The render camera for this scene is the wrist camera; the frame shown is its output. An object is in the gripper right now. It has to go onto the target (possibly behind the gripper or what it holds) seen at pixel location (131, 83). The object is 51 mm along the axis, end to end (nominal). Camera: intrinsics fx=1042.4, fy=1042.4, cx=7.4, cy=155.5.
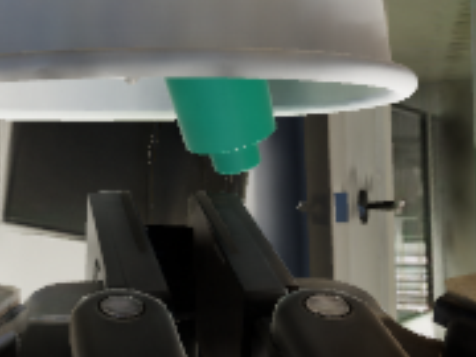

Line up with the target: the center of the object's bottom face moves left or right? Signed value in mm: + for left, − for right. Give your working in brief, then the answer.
Leading end at (158, 226), target at (131, 83)
Gap along the axis ≈ 23.7 mm
Pushed straight on, it lands at (155, 77)
Its miss has a component of 23.3 px right
Scale that way ≈ 6.14 px/mm
Offset = 23.3 / 6.14 = 3.8 mm
Answer: 3.8
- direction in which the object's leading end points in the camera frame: [-0.01, -1.00, 0.03]
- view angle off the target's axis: 85°
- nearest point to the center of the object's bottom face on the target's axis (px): (135, 224)
